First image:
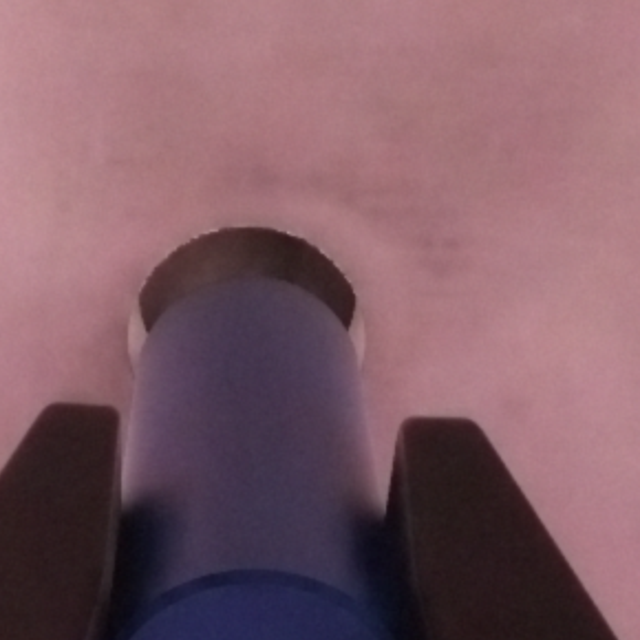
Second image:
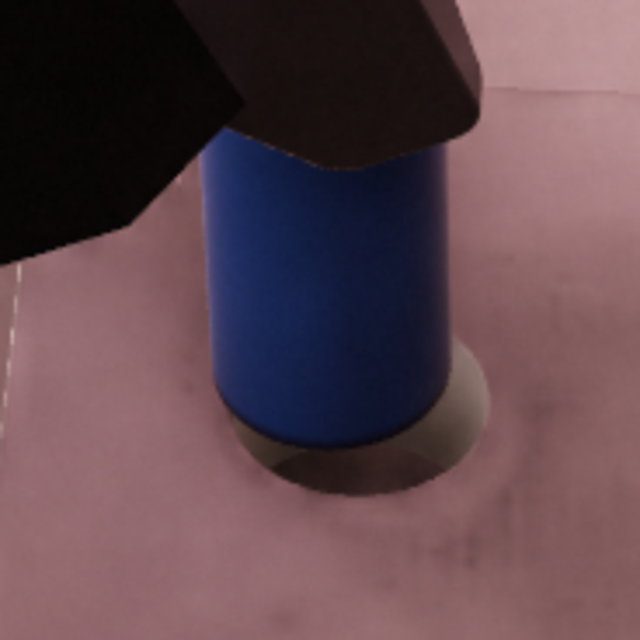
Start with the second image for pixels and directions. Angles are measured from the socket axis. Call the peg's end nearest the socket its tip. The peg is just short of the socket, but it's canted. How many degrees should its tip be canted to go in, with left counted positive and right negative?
+2°
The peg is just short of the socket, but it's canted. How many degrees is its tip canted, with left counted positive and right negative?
-2°
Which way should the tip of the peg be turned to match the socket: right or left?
Left
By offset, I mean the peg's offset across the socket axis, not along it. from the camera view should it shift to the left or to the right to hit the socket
to the right
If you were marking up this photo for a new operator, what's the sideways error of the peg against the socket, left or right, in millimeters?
Left, 2 mm
